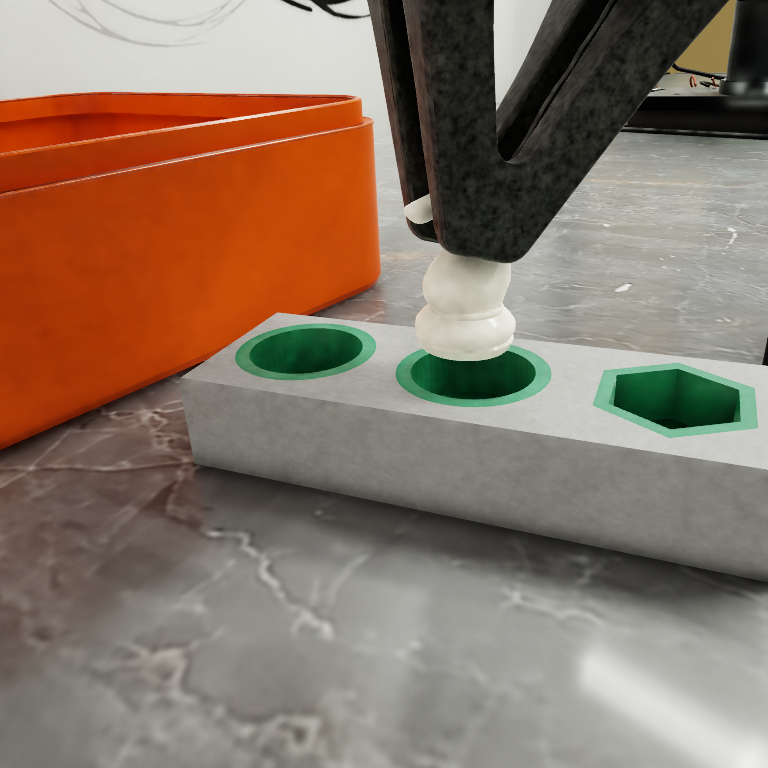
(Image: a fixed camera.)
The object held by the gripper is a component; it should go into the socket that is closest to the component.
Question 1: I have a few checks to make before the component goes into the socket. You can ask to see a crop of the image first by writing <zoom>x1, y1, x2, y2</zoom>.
<zoom>350, 230, 640, 520</zoom>
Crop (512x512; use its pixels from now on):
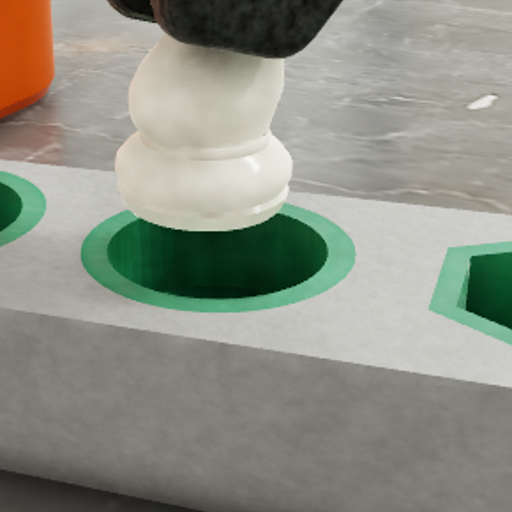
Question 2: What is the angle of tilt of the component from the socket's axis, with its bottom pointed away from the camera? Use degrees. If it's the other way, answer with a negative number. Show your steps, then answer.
If it were straight, the component would be seen about 67° from end-on
It's seen about 68° from end-on
Its top leans 68 - 67 = 1° away from the camera, so its bottom points towards the camera
Answer: -1
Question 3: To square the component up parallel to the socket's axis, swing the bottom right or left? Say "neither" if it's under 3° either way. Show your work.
Bottom at x=201, y=200
10 mm back along its center line: x=205, y=110
If it were straight, that would be at x=201, y=111
The difference has a component of 3.6 px right
At about 9.79 px/mm, that's 3.6 / 9.79 = 0.4 mm
Its top leans asin(0.4 / 10) = 2° that way, so its bottom points left
Answer: neither
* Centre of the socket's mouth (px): x=216, y=248
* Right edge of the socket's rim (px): x=327, y=248
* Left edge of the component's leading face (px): x=118, y=198
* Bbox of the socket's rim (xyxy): [106, 204, 327, 299]
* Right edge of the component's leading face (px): x=286, y=203
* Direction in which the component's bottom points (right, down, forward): [0.01, 0.90, 0.43]
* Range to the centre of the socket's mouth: 13.8 cm
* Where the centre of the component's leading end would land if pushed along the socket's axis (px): x=201, y=248
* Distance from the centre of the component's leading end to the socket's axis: 1.6 mm
